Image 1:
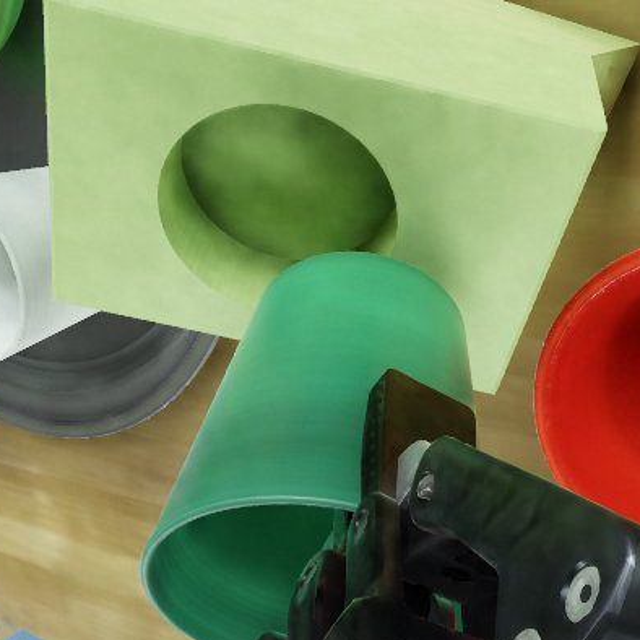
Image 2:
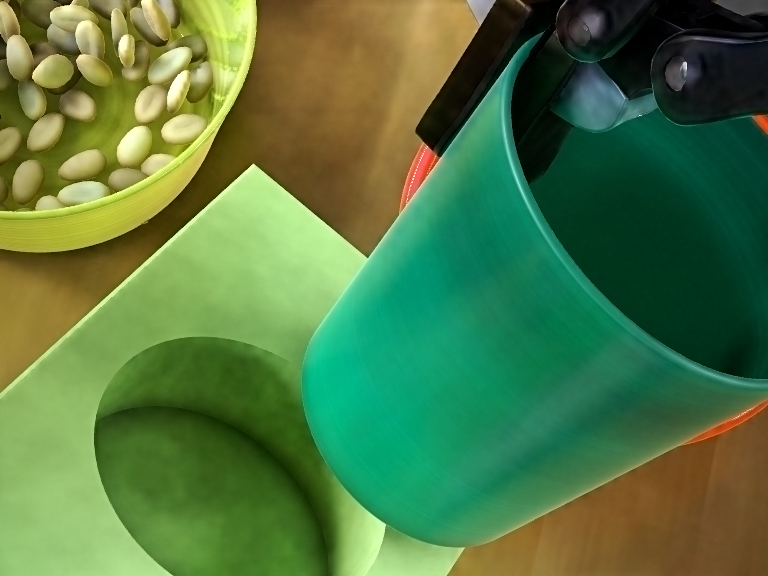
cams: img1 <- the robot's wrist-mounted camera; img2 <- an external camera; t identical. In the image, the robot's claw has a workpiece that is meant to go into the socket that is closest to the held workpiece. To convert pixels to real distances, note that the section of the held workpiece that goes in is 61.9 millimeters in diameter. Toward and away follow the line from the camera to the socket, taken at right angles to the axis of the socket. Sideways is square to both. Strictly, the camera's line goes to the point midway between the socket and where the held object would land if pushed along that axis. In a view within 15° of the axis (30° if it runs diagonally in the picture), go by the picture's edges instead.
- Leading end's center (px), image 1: [360, 329]
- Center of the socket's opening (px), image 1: [277, 217]
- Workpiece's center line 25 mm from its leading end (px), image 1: [350, 398]
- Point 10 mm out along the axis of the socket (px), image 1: [271, 239]
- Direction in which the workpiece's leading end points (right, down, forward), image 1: [0.10, -0.74, 0.66]
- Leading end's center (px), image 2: [415, 425]
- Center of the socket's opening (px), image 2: [245, 467]
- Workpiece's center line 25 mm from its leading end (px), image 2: [486, 364]
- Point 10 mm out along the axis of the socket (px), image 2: [267, 440]
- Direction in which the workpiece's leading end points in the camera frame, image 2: [-0.54, 0.53, 0.66]
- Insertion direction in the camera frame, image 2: [-0.47, 0.59, 0.66]
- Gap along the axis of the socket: 12 mm
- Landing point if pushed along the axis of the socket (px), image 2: [387, 456]
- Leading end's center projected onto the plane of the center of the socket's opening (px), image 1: [364, 302]
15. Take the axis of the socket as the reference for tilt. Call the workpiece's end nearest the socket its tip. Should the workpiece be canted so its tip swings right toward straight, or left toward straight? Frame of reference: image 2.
Right
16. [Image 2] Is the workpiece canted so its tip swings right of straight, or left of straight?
Left
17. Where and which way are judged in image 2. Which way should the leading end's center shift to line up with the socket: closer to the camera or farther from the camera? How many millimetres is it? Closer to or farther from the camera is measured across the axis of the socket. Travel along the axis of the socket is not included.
28 mm closer
